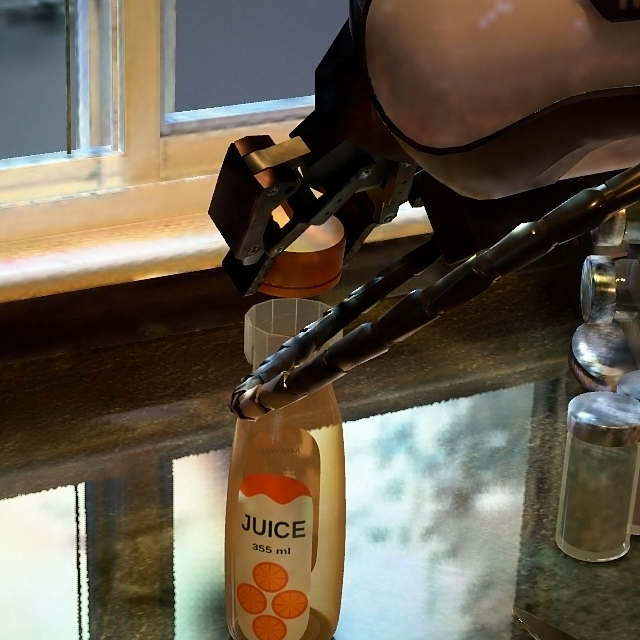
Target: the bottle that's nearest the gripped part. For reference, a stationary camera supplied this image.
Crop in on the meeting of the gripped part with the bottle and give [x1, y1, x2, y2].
[240, 210, 430, 400]
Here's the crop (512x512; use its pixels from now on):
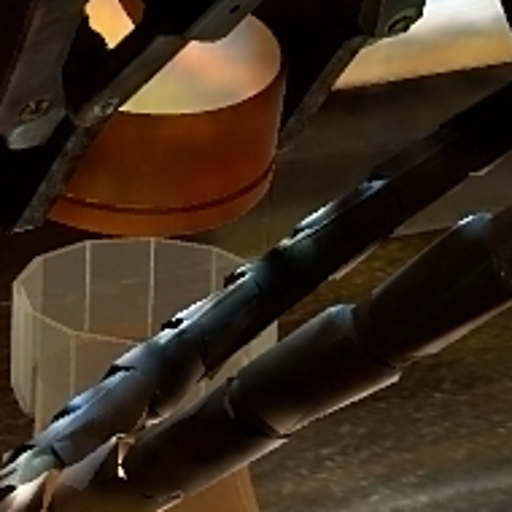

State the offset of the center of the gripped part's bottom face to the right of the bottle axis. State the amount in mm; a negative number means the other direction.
-4.7

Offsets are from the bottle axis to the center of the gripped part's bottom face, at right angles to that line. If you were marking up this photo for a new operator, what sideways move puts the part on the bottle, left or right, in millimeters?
Right, 4.7 mm

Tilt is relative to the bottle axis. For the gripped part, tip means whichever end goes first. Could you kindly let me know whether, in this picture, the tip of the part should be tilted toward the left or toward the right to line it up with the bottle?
The tip should be tilted toward the right.

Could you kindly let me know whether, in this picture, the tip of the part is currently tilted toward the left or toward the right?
The tip is tilted toward the left.

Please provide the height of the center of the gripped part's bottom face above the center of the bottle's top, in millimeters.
27.9

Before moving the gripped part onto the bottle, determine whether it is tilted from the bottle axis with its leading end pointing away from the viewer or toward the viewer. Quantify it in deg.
7° away

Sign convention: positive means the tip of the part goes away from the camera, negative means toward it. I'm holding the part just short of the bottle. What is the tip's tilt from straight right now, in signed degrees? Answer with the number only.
7

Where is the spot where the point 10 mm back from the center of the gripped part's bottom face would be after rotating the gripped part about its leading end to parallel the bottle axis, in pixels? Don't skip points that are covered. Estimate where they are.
[124, 109]

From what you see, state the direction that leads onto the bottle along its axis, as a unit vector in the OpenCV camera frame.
[-0.04, 0.91, 0.41]

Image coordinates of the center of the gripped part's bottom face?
[123, 161]

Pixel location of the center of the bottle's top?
[145, 289]

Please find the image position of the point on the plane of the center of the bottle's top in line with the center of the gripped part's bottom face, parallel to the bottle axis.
[119, 304]

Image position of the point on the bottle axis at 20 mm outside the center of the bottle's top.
[148, 187]

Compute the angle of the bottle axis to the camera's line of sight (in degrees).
66

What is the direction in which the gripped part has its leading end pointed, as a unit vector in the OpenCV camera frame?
[-0.14, 0.85, 0.51]

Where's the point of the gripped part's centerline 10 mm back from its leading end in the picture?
[130, 112]

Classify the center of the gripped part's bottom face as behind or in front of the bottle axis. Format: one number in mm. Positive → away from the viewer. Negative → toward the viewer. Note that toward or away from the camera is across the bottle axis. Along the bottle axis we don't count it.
-7.0

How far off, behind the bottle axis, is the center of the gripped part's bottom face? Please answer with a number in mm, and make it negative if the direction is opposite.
-7.0
